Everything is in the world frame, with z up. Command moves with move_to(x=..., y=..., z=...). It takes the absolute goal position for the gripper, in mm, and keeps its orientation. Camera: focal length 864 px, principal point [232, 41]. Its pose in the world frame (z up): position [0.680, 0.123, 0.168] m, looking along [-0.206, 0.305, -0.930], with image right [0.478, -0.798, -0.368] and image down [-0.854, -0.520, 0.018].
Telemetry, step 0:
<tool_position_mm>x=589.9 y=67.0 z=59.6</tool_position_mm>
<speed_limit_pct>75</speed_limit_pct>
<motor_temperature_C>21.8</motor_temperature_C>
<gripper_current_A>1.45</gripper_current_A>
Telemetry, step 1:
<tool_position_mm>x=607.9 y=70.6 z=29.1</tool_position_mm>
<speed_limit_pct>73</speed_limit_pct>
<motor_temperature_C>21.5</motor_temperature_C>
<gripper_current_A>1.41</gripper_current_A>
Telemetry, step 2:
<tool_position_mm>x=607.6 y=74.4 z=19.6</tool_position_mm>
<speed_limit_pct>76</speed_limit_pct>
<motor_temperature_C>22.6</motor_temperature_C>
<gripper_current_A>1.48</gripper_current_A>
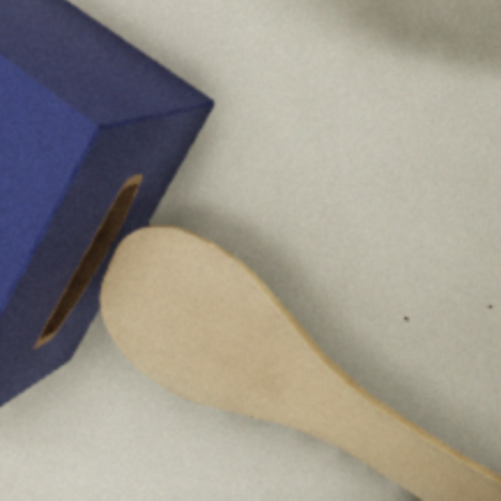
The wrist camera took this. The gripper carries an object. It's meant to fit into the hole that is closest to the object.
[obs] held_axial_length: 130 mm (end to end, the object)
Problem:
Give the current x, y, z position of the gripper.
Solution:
x=607.6 y=74.4 z=19.6

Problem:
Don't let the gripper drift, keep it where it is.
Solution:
move_to(x=607.6, y=74.4, z=19.6)
